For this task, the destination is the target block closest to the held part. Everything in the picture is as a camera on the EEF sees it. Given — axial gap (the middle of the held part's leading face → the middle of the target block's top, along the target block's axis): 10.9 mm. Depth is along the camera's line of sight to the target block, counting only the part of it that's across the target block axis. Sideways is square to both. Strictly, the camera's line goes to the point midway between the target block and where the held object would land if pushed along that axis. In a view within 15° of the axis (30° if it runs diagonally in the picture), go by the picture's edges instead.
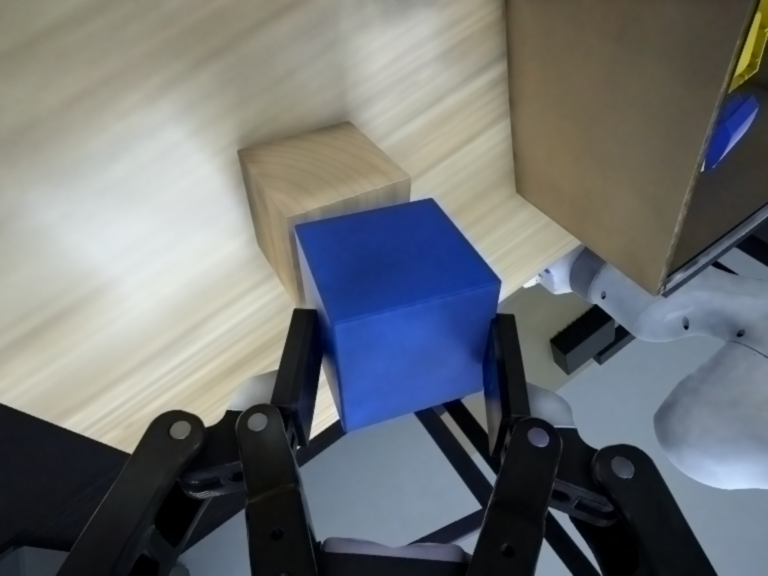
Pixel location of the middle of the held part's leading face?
(368, 267)
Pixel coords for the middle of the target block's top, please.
(354, 249)
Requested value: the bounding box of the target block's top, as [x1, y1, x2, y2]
[284, 175, 413, 317]
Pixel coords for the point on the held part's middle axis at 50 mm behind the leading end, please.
(417, 360)
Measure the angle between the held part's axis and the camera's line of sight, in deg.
40.8 degrees
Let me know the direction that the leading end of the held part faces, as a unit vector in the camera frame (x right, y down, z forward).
[-0.33, -0.61, 0.72]
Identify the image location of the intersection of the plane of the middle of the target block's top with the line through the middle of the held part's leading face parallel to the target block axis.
(354, 250)
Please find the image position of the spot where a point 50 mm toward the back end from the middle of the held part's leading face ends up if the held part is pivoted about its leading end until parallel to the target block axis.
(444, 359)
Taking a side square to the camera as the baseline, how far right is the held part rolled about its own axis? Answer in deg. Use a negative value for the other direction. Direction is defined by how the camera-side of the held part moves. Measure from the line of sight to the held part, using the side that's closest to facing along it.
19.4
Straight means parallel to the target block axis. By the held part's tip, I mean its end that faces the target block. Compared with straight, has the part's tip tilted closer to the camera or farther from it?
Farther from the camera.
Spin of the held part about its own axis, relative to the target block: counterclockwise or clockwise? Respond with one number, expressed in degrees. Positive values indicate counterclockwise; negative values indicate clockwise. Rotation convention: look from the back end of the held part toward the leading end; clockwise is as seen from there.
-0.6
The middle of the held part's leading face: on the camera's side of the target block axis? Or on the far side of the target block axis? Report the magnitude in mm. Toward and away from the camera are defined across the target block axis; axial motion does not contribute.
Far side, 0.4 mm
